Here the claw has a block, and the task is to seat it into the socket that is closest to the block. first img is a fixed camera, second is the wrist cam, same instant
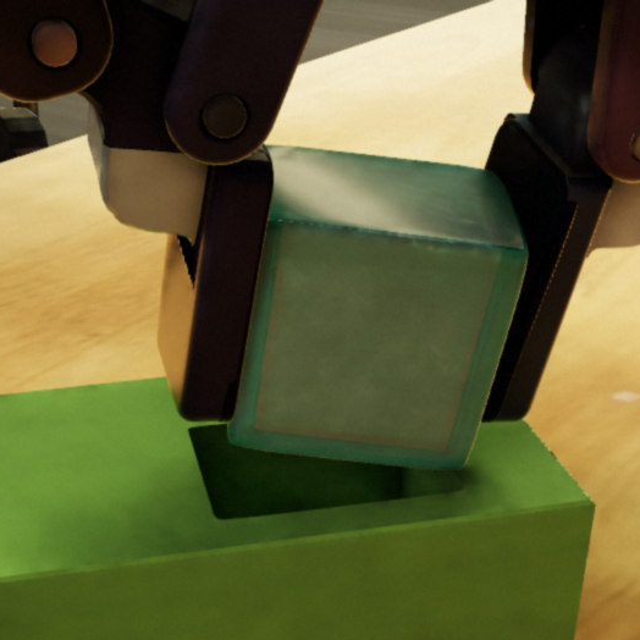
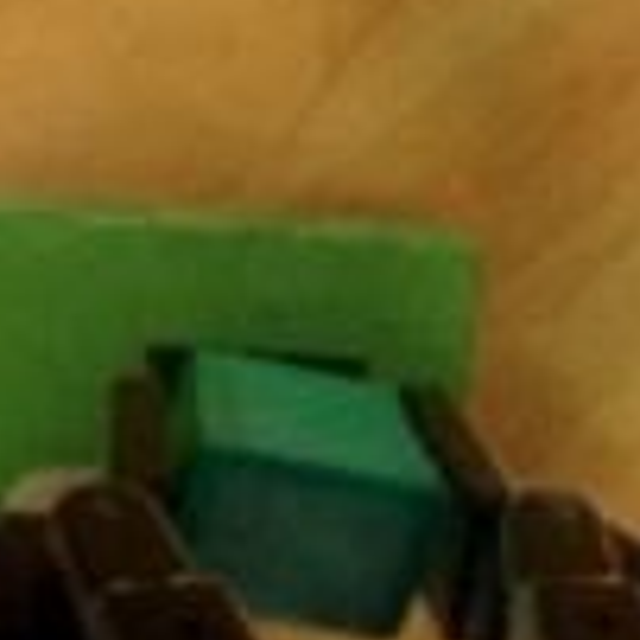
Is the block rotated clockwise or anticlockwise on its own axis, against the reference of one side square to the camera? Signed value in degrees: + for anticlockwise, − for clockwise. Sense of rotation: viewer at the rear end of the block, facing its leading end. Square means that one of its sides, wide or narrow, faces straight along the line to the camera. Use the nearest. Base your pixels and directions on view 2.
-30.5
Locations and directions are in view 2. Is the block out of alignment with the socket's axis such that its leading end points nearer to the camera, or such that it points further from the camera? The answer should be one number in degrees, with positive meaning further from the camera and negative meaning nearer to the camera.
-9.4
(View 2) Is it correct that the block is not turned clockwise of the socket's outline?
No
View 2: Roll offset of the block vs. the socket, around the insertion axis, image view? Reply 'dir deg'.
cw 10.4
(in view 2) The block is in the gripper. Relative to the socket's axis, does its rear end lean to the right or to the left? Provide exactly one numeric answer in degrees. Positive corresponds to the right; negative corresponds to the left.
6.0
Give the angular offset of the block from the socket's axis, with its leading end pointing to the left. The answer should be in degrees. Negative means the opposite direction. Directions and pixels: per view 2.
6.0
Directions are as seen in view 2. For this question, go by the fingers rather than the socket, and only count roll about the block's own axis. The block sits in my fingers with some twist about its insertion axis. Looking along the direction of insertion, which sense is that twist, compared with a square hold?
Clockwise
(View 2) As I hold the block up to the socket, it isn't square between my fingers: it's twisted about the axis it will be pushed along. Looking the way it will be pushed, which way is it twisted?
Clockwise
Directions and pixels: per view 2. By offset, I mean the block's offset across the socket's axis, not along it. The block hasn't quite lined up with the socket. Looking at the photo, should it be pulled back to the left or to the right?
It should be pulled back to the left.
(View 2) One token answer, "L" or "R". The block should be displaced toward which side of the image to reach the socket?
L
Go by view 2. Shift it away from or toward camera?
Away
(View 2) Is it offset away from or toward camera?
Toward
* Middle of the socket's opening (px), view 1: (318, 457)
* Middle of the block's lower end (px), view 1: (339, 409)
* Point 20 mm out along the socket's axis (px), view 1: (320, 331)
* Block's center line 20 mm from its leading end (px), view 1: (365, 288)
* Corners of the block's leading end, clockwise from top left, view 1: (226, 350), (438, 372), (464, 474), (225, 452)
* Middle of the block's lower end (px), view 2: (272, 439)
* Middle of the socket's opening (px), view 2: (250, 434)
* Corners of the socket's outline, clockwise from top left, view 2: (145, 341), (370, 359), (351, 523), (134, 504)
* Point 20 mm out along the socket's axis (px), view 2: (249, 473)
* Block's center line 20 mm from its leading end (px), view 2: (289, 502)
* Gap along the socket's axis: 7 mm
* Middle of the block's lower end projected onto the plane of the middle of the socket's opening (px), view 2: (271, 427)
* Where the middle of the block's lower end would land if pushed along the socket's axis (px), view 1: (338, 450)
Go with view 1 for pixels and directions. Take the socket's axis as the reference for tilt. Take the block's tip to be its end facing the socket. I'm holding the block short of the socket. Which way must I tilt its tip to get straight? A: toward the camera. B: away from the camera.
A
